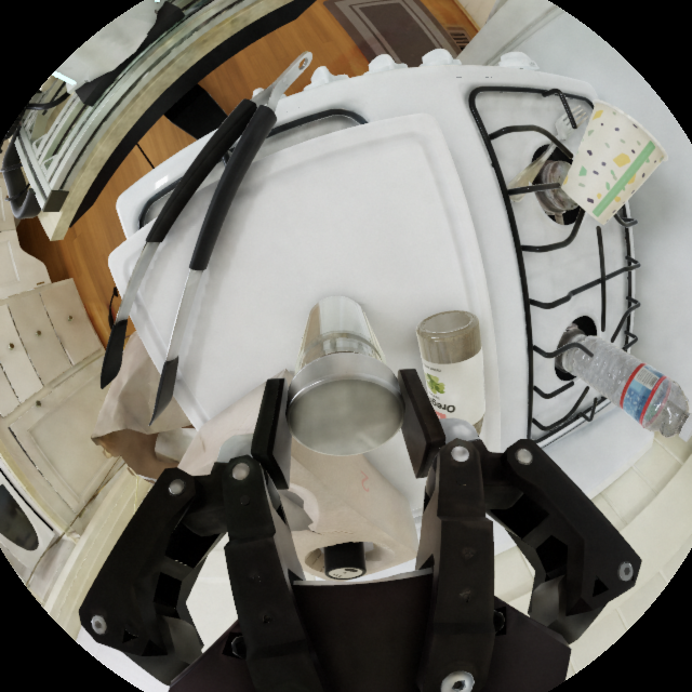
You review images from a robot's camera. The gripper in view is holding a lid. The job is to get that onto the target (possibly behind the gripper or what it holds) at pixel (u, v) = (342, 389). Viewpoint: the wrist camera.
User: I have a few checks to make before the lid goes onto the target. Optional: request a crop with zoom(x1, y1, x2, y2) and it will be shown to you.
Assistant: zoom(270, 320, 450, 500)
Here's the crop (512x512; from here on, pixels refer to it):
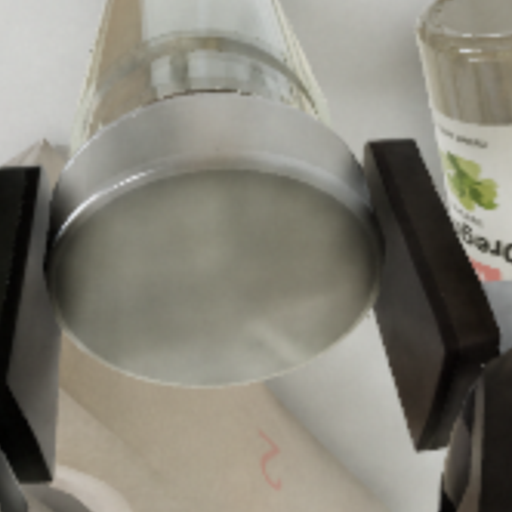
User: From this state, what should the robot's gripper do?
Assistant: Swing the lid's rear end 11° closer to the camera, pivoting on its leading end. Then slide it straight on.
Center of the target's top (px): (206, 199)
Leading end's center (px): (210, 224)
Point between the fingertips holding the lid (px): (208, 198)
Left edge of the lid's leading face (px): (52, 237)
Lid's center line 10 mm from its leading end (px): (215, 276)
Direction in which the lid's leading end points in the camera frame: [-0.07, -0.54, 0.84]
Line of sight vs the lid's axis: 44°
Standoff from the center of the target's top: 6.5 mm
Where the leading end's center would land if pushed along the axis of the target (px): (208, 200)
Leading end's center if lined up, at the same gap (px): (209, 223)
